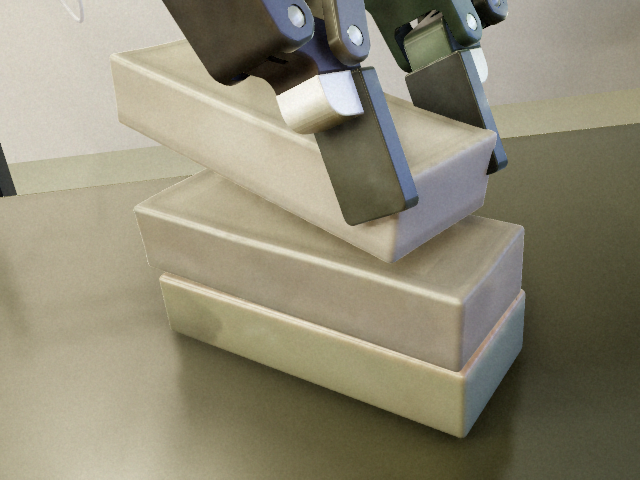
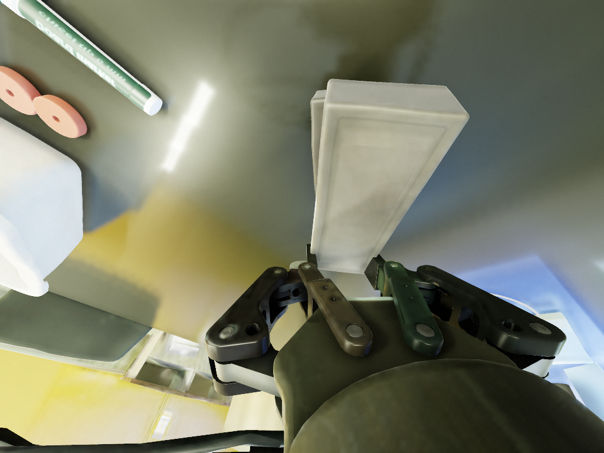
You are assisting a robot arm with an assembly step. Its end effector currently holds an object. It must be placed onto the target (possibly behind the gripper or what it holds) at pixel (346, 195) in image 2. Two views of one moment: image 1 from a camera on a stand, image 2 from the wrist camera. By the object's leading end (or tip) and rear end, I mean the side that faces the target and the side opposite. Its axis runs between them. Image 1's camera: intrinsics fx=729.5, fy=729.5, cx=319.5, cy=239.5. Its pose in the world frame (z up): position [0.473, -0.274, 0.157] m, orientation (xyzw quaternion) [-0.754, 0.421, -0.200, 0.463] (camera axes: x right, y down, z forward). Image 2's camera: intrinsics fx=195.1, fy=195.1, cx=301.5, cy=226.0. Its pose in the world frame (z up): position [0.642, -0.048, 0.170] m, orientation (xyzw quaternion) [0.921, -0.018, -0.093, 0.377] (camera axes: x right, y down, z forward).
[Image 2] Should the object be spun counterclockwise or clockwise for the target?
Counterclockwise
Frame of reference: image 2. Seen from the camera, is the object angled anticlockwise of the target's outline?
No
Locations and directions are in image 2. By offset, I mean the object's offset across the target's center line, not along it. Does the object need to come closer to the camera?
No.
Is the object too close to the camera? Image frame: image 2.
Yes.
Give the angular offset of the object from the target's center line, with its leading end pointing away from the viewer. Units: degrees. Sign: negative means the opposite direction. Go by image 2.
-8
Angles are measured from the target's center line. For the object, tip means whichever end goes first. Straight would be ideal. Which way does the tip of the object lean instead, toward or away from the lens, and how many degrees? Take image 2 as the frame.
Toward the lens, 8°
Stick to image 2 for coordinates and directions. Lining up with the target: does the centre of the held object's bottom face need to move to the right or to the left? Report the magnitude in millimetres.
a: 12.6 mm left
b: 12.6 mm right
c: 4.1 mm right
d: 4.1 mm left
d
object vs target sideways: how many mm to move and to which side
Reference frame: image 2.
4.1 mm, left
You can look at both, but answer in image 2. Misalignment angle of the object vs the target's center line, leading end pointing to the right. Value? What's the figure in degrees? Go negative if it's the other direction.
-1
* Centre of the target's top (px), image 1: [313, 215]
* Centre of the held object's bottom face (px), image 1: [285, 162]
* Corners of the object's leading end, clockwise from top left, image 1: [116, 123], [216, 92], [484, 207], [391, 267]
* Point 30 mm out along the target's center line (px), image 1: [304, 132]
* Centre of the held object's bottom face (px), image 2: [352, 195]
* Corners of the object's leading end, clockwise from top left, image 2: [328, 77], [447, 84], [362, 248], [311, 243]
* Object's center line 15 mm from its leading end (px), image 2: [353, 212]
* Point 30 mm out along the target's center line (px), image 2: [346, 222]
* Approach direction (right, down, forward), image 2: [0.16, -0.70, 0.70]
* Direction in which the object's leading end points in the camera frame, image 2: [0.11, -0.79, 0.60]
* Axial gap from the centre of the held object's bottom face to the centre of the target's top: 16.3 mm
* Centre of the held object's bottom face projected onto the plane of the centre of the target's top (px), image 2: [351, 182]
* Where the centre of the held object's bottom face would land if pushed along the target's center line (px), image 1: [291, 204]
